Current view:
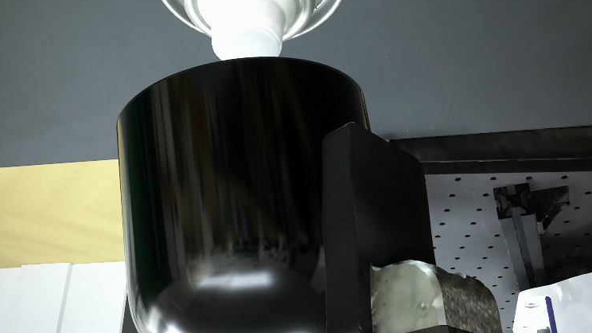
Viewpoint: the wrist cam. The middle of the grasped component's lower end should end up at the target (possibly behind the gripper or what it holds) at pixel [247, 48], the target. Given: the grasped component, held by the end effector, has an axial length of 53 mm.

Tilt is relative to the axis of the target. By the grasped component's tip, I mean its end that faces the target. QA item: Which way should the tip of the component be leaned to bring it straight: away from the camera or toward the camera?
The tip should be leaned 7° away from the camera.
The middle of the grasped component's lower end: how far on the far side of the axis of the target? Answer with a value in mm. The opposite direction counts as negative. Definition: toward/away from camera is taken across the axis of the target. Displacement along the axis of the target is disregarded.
-1.6
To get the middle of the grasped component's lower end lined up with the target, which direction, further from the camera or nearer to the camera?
Further
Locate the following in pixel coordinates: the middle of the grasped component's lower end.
(243,123)
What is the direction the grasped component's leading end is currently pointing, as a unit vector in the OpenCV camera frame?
[-0.15, -0.91, 0.38]
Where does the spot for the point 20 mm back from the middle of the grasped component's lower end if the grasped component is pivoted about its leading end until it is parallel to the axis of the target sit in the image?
(239,206)
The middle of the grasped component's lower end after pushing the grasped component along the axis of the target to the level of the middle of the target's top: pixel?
(247,44)
